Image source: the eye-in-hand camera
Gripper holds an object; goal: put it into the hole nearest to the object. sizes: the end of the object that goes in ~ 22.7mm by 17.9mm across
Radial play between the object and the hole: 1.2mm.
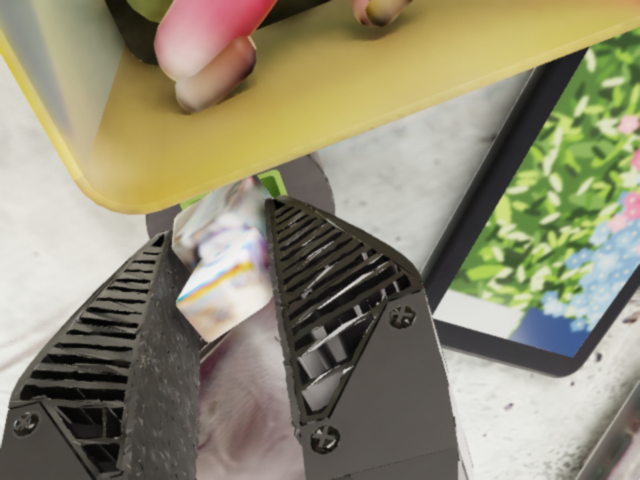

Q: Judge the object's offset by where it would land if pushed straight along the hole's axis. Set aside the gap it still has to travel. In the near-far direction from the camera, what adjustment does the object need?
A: Move it farther from the camera.
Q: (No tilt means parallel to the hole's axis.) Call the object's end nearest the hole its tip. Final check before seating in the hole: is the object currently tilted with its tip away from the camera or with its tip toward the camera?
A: It is tilted with its tip 7° away from the camera.
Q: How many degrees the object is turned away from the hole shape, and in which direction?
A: 14° counterclockwise
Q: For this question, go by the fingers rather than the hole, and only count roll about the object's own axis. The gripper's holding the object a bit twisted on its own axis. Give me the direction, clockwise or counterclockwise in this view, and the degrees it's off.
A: Counterclockwise, 14°
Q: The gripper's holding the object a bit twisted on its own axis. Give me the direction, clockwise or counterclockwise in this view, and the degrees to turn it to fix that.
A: Clockwise, 14°
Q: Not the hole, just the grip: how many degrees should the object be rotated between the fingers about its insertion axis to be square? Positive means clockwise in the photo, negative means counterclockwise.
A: 14°
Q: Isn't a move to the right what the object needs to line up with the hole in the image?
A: Yes
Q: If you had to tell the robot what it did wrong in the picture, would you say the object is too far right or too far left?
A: I'd say it's too far left.
